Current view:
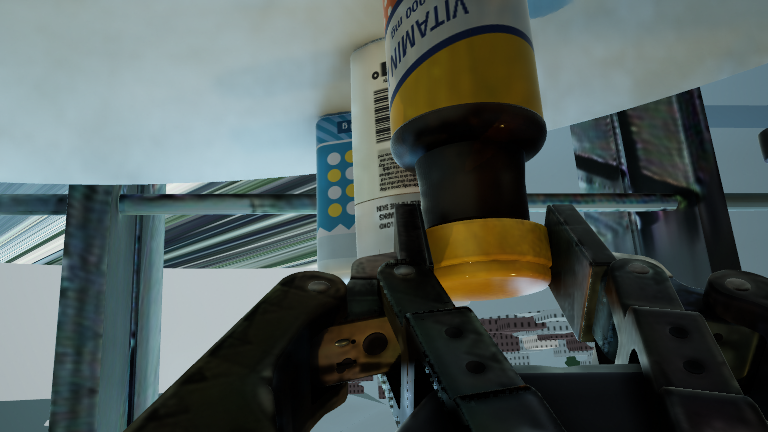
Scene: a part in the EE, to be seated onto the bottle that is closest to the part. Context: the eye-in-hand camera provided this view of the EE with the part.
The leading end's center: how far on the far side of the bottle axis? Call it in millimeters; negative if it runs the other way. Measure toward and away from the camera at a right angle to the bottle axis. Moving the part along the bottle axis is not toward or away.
-1.6
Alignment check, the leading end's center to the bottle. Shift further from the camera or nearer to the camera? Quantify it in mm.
1.6 mm further
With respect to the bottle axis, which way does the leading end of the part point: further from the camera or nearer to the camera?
Further
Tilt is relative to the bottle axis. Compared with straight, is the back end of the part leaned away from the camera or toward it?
Toward the camera
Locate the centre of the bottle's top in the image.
(476, 230)
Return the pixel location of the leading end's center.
(477, 238)
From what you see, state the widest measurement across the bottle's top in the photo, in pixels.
108
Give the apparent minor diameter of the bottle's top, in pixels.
25
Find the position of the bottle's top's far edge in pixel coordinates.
(477, 241)
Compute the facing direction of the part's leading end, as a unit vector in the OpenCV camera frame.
[-0.04, -0.95, 0.30]
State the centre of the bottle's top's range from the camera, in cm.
18.1 cm
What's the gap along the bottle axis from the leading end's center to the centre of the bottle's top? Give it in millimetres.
3.1 mm
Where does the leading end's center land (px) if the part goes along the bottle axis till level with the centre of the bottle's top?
(476, 228)
